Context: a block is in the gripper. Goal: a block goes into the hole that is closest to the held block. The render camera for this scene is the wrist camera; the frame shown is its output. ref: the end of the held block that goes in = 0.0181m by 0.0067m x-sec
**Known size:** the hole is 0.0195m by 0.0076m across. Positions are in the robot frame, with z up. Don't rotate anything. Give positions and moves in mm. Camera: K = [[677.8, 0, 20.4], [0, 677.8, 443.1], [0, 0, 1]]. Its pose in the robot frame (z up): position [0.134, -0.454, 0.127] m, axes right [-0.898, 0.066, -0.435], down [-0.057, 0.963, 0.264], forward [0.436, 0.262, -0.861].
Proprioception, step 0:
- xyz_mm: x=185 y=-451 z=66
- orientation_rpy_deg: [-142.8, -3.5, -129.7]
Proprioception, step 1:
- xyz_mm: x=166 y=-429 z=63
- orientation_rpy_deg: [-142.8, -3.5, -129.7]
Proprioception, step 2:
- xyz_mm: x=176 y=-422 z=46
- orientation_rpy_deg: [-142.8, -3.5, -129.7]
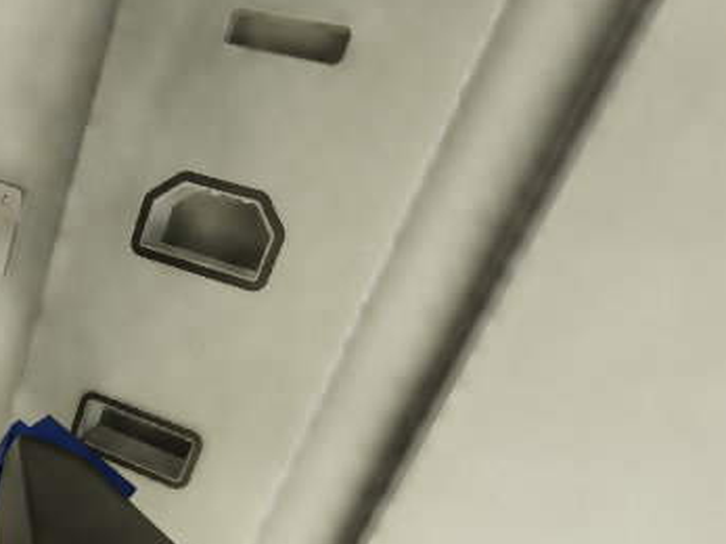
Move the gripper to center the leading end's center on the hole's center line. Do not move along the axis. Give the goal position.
x=173 y=-422 z=46

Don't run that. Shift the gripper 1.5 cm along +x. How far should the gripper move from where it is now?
x=15 y=0 z=0

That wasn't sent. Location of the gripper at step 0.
x=185 y=-451 z=66
